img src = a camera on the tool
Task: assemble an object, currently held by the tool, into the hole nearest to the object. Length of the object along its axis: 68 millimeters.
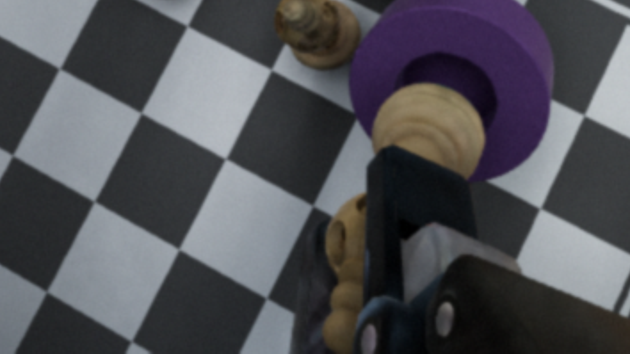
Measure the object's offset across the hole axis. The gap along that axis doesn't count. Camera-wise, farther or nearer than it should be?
Nearer
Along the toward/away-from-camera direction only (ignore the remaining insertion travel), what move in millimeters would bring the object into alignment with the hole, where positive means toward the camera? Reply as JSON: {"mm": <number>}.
{"mm": -3.2}
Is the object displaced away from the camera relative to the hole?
No
